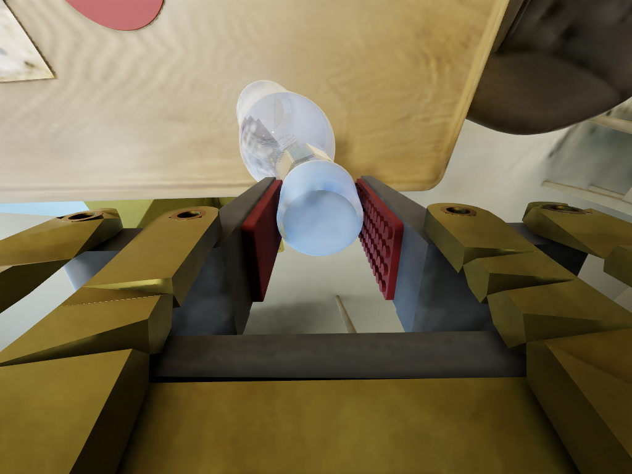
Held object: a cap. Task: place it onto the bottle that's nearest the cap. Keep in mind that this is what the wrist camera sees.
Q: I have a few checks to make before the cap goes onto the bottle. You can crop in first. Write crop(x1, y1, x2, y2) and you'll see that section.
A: crop(230, 140, 370, 280)
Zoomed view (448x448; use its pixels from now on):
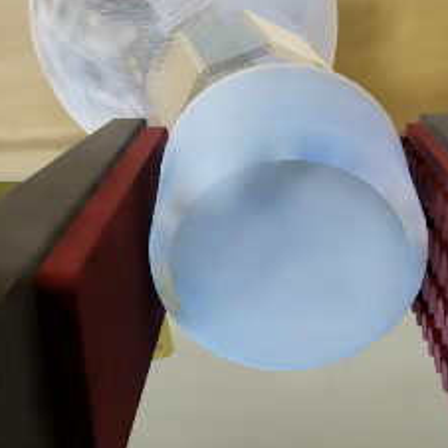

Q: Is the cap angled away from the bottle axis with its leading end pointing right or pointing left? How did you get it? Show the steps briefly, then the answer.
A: Leading end at (283, 179)
20 mm back along its center line: (288, 258)
If it were straight, that would be at (329, 254)
The difference has a component of 39.5 px left
At about 8.61 px/mm, that's 39.5 / 8.61 = 4.6 mm
Its tail end leans asin(4.6 / 20) = 13° that way, so its leading end points right
So: right

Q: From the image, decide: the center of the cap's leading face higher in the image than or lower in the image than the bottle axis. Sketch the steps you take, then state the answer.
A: Leading end at (283, 179), bottle at (263, 137)
Gap along the axis ≈ 10.2 mm
Pushed straight on, it lands at (264, 149)
Its miss has a component of 12.1 px down in the image
Scale that way ≈ 6.59 px/mm
Offset = 12.1 / 6.59 = 1.8 mm
So: lower

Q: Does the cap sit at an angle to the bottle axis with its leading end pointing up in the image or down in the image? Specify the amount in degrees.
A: up, 1 deg
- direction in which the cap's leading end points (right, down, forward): [-0.02, -0.58, 0.81]
